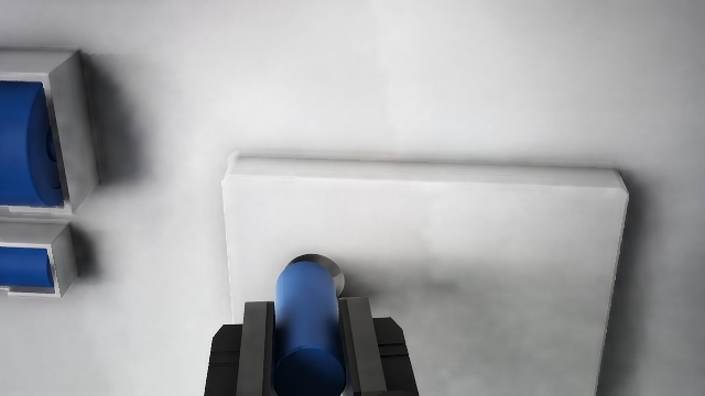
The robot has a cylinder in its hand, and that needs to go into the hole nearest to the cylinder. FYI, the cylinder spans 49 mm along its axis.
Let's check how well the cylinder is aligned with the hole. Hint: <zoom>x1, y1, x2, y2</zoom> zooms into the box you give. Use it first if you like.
<zoom>140, 156, 380, 396</zoom>
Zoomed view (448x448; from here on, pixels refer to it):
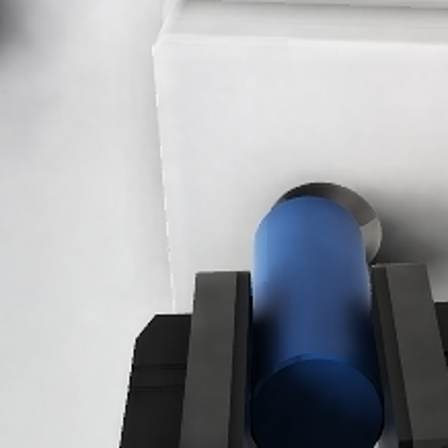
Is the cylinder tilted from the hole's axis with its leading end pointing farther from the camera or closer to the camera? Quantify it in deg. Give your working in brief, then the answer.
If it were straight, the cylinder would be seen about 34° from end-on
It's seen about 24° from end-on
Its rear end leans 34 - 24 = 10° closer to the camera, so its leading end points farther from the camera
=> Farther, 10 degrees
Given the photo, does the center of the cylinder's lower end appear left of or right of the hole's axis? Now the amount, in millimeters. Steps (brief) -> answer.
Leading end at x=308, y=246, hole at x=324, y=232
Gap along the axis ≈ 3.8 mm
Pushed straight in, it lands at x=311, y=232
Its miss has a component of 11.8 px left
Scale that way ≈ 6.75 px/mm
Offset = 11.8 / 6.75 = 1.7 mm
=> Left, 1.7 mm
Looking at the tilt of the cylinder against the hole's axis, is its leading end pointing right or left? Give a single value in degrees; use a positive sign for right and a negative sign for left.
-7
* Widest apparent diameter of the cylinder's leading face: 110 px
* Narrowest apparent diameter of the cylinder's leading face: 101 px
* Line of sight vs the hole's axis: 33 degrees
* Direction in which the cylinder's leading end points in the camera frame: [-0.07, -0.30, 0.95]
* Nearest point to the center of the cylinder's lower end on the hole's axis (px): x=320, y=246
